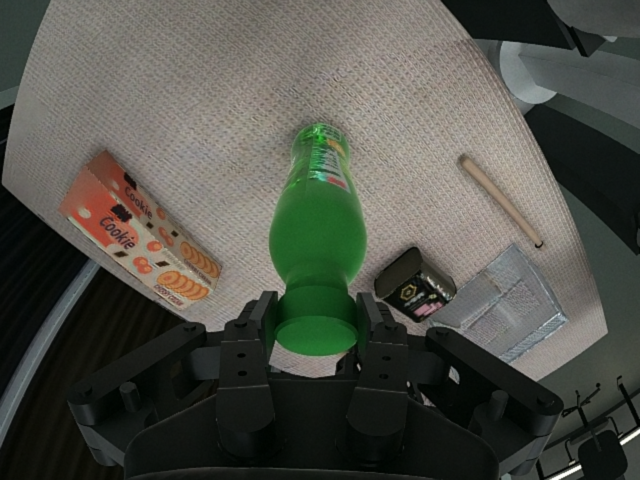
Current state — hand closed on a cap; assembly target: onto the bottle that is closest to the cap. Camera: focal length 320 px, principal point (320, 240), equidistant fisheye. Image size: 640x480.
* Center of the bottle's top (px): (316, 299)
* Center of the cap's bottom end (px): (316, 309)
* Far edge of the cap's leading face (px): (316, 328)
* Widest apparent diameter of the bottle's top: 62 px
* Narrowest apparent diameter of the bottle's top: 43 px
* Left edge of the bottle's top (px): (285, 298)
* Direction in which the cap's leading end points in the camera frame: [0.02, -0.71, 0.71]
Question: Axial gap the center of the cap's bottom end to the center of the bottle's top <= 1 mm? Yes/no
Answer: No
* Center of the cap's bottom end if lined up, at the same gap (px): (316, 313)
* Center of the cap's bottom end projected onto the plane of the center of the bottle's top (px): (317, 295)
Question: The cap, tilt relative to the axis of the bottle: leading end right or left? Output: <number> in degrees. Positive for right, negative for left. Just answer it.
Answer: 0
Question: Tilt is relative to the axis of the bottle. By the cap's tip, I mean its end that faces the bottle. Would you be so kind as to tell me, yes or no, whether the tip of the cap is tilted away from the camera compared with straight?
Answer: No
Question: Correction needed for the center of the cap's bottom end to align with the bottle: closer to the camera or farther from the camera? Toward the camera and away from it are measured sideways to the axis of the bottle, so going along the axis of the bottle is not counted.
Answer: Farther
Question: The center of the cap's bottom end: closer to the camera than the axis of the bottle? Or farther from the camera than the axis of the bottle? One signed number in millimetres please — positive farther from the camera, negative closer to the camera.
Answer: -3.2
